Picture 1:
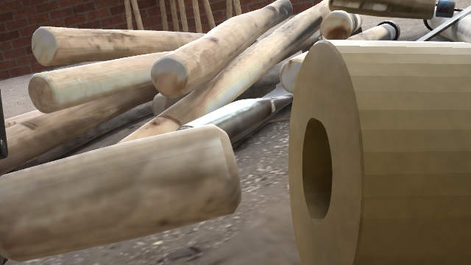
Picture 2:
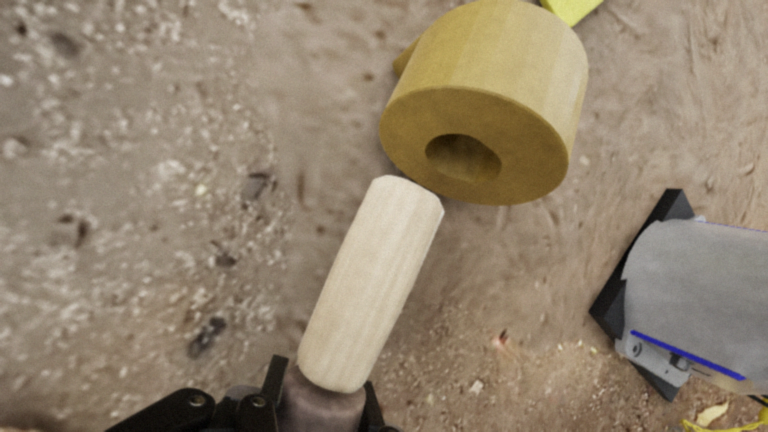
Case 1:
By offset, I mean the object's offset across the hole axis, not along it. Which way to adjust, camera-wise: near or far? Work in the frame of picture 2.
Far.
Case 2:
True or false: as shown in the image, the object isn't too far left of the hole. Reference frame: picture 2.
False
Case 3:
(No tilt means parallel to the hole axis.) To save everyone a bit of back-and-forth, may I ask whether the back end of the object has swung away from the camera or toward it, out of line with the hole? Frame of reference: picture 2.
Away
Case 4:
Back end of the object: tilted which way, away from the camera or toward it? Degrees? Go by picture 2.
Away from the camera, 14°
